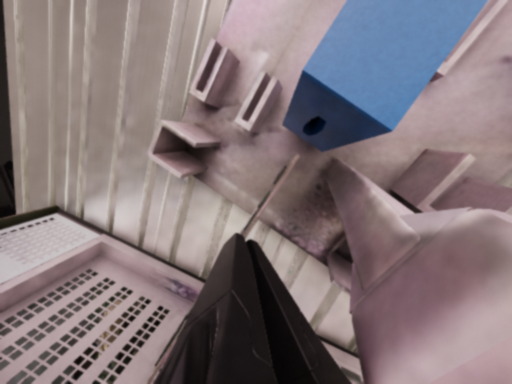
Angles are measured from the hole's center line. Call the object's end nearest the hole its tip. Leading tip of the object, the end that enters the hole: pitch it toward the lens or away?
Toward the lens
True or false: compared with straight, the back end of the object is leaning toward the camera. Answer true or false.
true
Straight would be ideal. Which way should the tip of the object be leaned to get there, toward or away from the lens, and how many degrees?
Toward the lens, 3°
